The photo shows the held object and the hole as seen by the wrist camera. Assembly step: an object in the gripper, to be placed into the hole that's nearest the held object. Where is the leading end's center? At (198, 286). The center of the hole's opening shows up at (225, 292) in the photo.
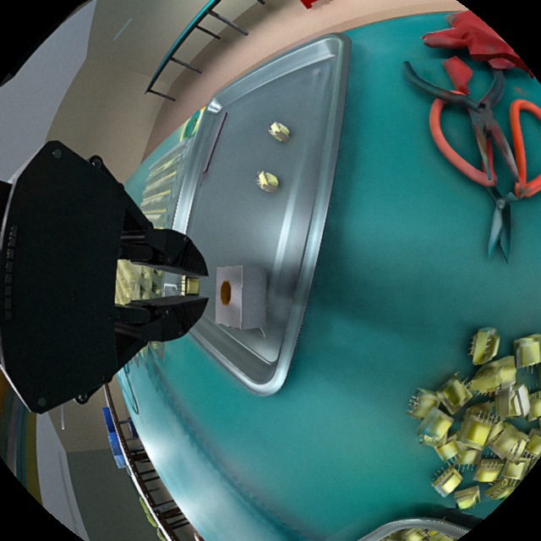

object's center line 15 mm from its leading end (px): (182, 285)
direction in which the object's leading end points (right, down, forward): [0.68, 0.08, 0.72]
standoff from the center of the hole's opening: 20.1 mm
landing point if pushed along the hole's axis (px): (217, 287)
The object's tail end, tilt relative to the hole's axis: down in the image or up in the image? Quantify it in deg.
up, 1°
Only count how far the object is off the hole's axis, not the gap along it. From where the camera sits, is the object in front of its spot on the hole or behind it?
behind
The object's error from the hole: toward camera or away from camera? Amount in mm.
Away from camera, 14.6 mm.
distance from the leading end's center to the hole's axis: 15.4 mm
